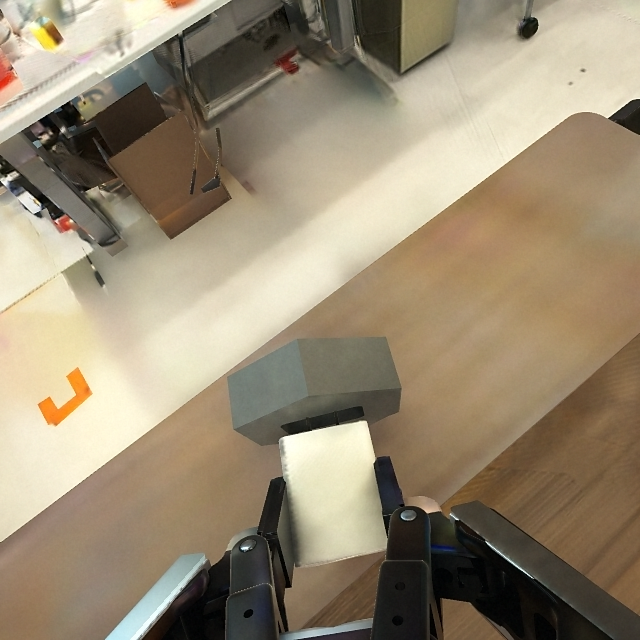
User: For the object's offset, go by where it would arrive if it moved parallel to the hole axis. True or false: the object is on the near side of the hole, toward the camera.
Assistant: True

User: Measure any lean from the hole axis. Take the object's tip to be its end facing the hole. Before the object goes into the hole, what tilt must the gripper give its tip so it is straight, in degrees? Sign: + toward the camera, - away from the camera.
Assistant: +4°
